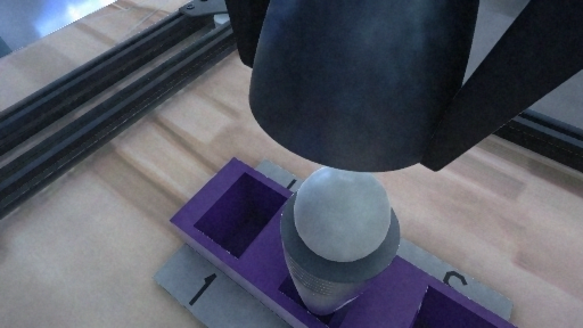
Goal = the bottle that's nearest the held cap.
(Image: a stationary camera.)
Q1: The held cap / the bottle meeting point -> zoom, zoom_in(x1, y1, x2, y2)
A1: zoom_in(220, 0, 500, 280)
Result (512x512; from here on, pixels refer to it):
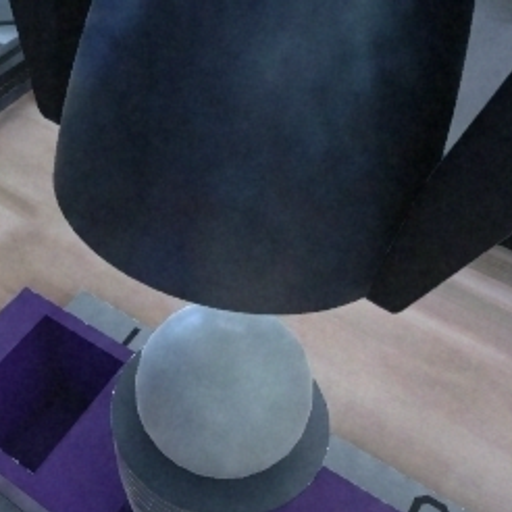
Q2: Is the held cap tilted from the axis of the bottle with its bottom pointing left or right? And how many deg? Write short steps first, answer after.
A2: Bottom at [230, 186]
20 mm back along its center line: [274, 27]
If it were straight, that would be at [252, 38]
The difference has a component of 19.7 px right
At about 9.91 px/mm, that's 19.7 / 9.91 = 2.0 mm
Its upper end leans asin(2.0 / 20) = 6° that way, so its bottom points left
Answer: 6 deg left
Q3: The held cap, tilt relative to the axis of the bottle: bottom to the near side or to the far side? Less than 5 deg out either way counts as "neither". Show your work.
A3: Bottom at [230, 186]
20 mm back along its center line: [274, 27]
If it were straight, that would be at [252, 38]
The difference has a component of 17.1 px to the far side
At about 5.29 px/mm, that's 17.1 / 5.29 = 3.2 mm
Its upper end leans asin(3.2 / 20) = 9° that way, so its bottom points to the near side
Answer: near side
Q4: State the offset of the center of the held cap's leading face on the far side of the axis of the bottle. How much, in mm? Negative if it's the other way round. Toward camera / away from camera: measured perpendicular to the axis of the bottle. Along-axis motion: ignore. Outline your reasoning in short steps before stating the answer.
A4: Bottom at [230, 186], bottle at [231, 339]
Gap along the axis ≈ 33.1 mm
Pushed straight on, it lands at [209, 329]
Its miss has a component of 6.2 px to the far side
Scale that way ≈ 4.86 px/mm
Offset = 6.2 / 4.86 = 1.3 mm
Answer: +1.3
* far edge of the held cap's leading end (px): [244, 106]
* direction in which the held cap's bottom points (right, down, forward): [-0.11, 0.69, 0.71]
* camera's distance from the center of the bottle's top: 10.3 cm
